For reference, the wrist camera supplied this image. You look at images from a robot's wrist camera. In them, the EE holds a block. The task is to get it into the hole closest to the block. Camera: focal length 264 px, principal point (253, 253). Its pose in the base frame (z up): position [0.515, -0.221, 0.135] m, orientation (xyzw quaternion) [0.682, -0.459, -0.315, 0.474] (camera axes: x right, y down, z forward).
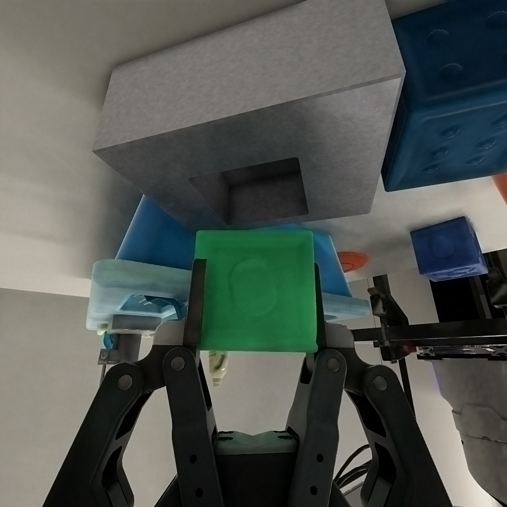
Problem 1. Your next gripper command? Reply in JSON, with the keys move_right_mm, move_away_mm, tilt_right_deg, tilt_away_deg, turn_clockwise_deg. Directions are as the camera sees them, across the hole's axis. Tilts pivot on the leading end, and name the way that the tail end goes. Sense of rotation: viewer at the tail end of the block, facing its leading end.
{"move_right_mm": -0.2, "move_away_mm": -8.8, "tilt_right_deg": 1, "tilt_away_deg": -4, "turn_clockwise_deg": -14}
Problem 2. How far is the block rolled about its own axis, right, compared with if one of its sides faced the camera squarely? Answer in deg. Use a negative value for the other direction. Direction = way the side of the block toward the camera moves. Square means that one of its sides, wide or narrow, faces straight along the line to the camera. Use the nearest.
-2
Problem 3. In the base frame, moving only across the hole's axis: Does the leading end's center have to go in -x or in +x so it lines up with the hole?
+x
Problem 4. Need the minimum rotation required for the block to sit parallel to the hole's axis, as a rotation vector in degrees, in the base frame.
[0, 4, 0]
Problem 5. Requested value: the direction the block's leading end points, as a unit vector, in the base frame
[0.08, 0.01, -1.00]
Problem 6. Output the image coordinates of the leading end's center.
(255, 246)
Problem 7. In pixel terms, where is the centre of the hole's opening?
(255, 198)
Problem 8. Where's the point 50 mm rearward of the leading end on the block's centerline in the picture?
(254, 340)
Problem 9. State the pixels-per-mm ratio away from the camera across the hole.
1.0
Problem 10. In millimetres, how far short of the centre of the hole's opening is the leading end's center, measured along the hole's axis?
26 mm
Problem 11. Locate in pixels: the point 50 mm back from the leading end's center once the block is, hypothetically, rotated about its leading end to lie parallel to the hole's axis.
(256, 340)
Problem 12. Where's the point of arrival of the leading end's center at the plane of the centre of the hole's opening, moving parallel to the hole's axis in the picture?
(255, 206)
